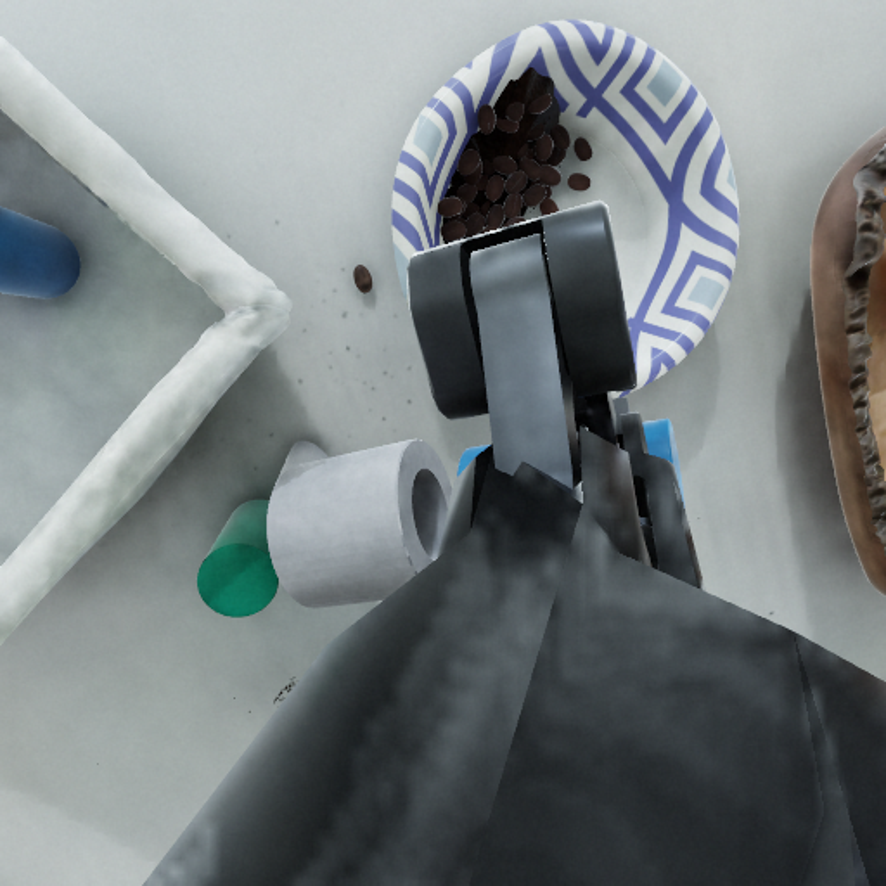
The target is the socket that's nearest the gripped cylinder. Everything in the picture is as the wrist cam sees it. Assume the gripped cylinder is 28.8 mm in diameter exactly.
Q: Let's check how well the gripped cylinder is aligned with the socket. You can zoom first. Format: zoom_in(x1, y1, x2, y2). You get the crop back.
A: zoom_in(290, 340, 740, 790)
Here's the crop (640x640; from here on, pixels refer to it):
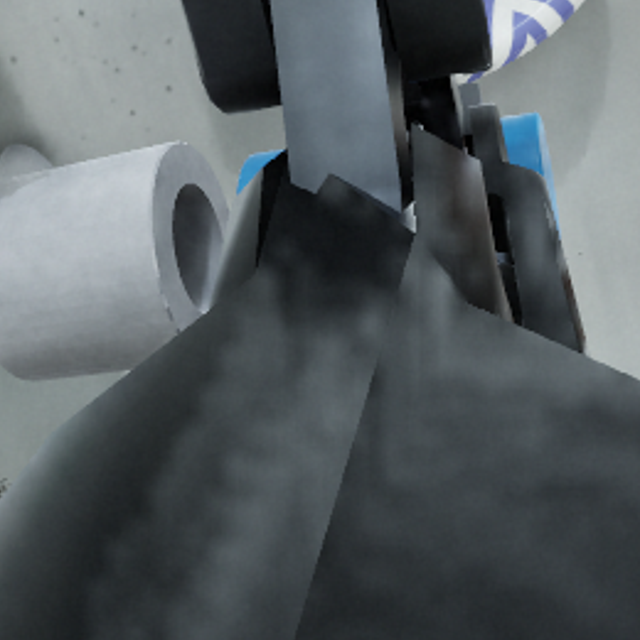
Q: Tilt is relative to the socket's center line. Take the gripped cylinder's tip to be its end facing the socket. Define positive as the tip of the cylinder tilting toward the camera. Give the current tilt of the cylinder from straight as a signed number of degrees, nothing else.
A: -5
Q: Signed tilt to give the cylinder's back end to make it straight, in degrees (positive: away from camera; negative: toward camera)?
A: +5°
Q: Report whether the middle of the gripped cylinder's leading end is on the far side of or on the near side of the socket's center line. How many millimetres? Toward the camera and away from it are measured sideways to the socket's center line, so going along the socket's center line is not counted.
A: Near side, 11.7 mm
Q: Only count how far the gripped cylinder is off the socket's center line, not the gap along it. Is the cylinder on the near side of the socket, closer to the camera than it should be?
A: Yes
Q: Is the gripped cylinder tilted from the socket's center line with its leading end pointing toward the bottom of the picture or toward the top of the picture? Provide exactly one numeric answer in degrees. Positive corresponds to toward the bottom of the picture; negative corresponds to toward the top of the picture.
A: -4
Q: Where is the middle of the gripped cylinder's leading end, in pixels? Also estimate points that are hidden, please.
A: [262, 217]
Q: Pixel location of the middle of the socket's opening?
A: [201, 248]
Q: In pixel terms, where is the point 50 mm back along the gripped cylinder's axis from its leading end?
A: [495, 191]
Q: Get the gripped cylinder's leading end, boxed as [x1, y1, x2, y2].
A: [235, 153, 286, 281]
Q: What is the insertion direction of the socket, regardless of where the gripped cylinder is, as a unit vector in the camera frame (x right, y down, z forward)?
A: [-0.92, 0.20, 0.34]
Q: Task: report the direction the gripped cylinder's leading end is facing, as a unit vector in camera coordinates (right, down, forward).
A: [-0.90, 0.14, 0.42]
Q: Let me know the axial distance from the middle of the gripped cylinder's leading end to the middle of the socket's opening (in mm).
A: 20.6 mm
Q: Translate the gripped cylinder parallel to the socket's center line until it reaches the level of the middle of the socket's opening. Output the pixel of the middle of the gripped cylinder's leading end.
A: [179, 232]
